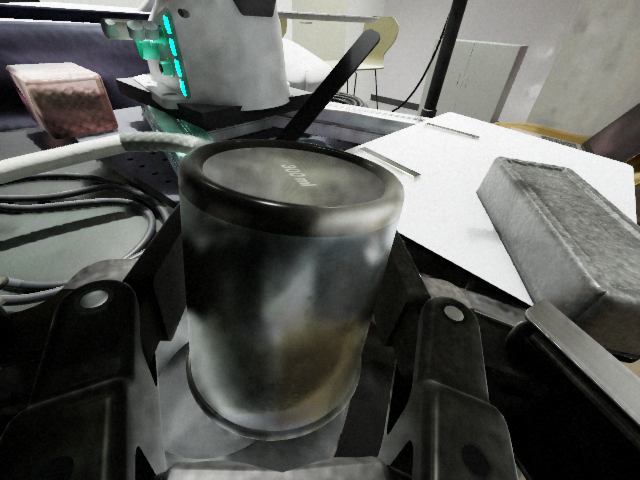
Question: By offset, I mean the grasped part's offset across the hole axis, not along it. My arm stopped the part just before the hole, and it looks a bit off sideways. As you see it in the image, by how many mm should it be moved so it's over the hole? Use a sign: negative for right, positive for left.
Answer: +21.2 mm
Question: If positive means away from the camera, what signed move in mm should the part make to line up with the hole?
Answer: +10.7 mm
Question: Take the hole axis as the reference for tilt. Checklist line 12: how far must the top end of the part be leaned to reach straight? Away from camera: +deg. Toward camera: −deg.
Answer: -6°
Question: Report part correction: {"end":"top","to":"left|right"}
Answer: {"end":"top","to":"left"}
